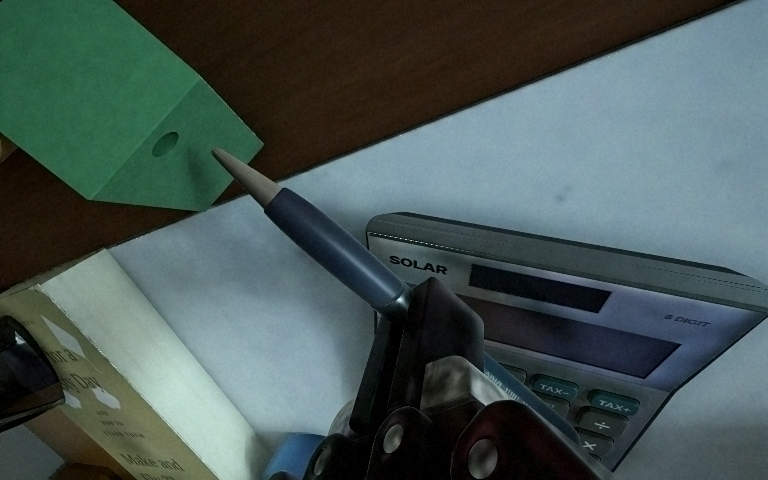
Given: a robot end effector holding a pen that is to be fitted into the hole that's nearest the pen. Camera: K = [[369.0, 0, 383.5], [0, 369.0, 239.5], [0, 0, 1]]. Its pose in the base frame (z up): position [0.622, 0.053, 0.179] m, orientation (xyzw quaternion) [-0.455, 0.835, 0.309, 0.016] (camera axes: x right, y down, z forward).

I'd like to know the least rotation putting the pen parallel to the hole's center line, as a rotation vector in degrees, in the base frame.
[-2, 7, 7]
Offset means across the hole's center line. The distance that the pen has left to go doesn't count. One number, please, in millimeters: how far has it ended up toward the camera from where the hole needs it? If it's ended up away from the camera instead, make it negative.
+2 mm
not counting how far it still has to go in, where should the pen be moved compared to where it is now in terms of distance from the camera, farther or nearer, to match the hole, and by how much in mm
farther, 2 mm
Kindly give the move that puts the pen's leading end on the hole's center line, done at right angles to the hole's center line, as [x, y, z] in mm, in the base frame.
[-1.5, 5.7, 2.3]
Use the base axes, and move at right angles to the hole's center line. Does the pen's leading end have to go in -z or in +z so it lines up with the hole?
+z
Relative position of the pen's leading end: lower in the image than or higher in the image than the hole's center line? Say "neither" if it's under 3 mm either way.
Higher
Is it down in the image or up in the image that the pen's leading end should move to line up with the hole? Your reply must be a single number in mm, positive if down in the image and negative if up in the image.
6
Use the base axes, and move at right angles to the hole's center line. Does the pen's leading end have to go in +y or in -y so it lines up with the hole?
+y
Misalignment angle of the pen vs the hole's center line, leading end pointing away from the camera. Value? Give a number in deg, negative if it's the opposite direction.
-10
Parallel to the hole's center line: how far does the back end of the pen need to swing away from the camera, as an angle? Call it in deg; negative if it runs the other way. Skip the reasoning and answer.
-10
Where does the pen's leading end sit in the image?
(212, 148)
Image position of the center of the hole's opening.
(165, 144)
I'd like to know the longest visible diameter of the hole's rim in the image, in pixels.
33
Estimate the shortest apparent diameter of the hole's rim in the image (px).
16
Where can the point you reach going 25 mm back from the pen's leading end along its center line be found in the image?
(300, 222)
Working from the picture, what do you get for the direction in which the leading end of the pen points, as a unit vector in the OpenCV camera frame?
[-0.71, -0.64, -0.29]
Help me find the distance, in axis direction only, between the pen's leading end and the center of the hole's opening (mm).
9
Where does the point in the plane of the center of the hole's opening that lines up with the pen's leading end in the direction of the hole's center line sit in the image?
(180, 121)
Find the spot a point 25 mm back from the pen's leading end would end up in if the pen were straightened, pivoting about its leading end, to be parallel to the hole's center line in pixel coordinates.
(301, 222)
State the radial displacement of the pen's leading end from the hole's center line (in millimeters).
6
